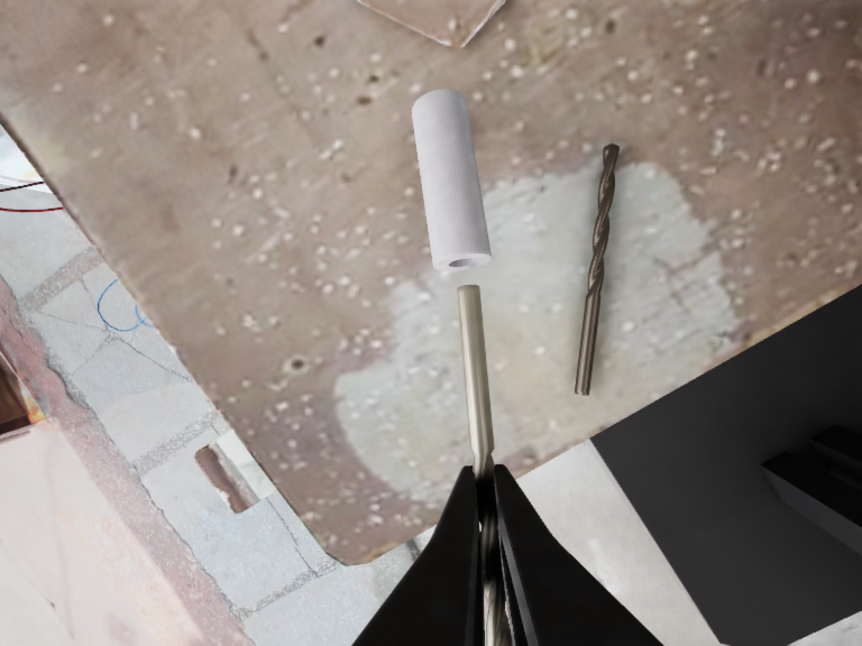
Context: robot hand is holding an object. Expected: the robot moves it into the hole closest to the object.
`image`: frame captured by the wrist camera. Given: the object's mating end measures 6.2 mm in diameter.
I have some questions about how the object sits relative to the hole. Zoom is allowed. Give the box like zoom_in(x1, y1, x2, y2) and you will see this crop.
zoom_in(400, 210, 580, 390)
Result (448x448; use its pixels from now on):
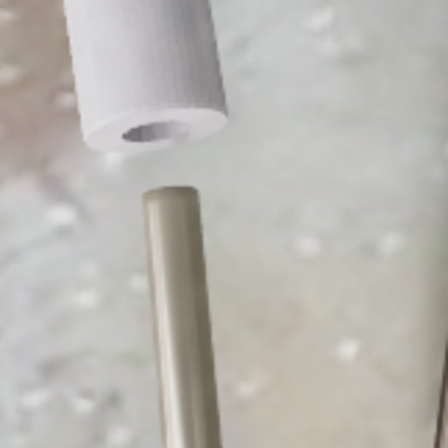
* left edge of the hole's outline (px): [121, 137]
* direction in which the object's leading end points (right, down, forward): [-0.07, -0.98, 0.17]
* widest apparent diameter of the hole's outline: 70 px
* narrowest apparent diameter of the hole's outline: 18 px
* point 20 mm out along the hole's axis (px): [184, 321]
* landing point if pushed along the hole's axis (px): [162, 141]
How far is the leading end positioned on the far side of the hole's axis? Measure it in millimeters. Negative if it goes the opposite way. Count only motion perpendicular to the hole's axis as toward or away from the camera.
4.2
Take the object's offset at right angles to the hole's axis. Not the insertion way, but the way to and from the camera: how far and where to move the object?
4.2 mm closer to the camera
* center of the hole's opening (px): [156, 131]
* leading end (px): [170, 193]
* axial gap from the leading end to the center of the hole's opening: 5.8 mm
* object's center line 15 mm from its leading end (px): [182, 331]
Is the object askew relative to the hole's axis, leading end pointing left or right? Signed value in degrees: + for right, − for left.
3.4
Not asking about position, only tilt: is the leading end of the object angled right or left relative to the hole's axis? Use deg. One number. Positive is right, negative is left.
3.4
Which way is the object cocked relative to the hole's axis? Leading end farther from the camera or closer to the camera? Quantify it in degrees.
2.5° farther
